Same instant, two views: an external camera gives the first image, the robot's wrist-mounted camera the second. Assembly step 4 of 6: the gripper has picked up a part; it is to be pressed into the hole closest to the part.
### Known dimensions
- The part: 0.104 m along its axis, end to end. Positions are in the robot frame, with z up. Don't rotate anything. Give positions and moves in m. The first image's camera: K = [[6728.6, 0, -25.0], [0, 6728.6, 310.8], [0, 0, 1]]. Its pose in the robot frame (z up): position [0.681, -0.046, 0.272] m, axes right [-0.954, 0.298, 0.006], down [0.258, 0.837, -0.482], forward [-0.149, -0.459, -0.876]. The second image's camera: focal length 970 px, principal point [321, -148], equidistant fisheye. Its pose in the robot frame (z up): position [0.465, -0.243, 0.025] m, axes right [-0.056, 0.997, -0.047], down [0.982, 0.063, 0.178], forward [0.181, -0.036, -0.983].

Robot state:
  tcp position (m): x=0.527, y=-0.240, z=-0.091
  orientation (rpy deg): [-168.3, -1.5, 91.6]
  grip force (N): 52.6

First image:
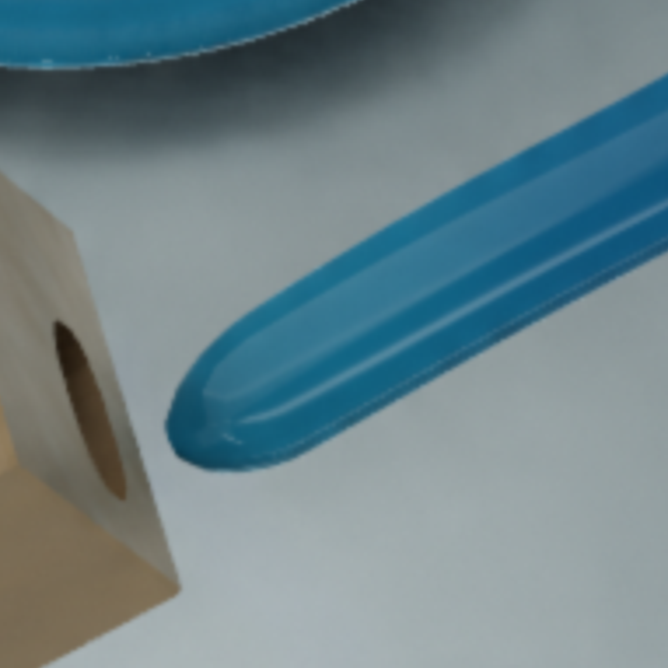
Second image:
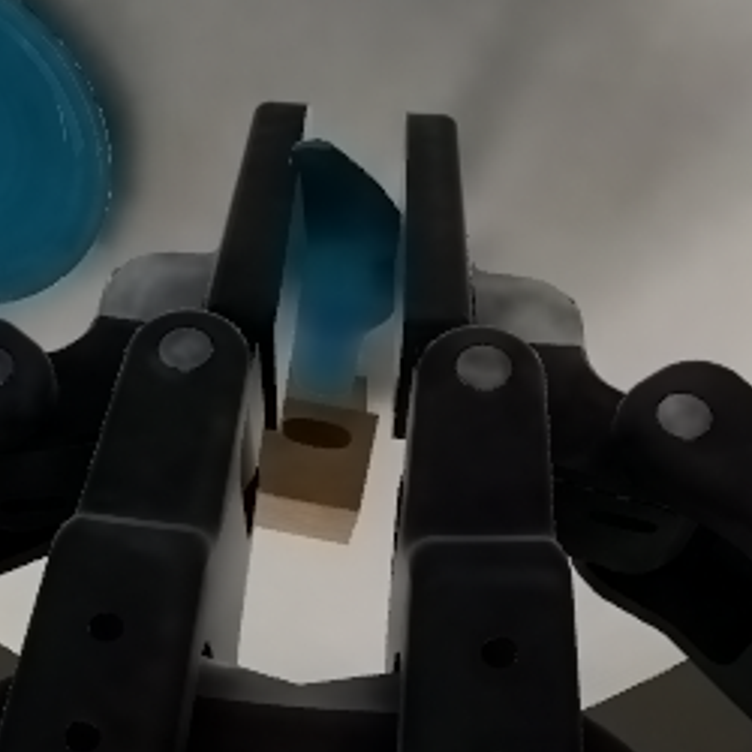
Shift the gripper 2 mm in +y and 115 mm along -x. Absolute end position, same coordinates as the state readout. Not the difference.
x=0.412, y=-0.238, z=-0.091
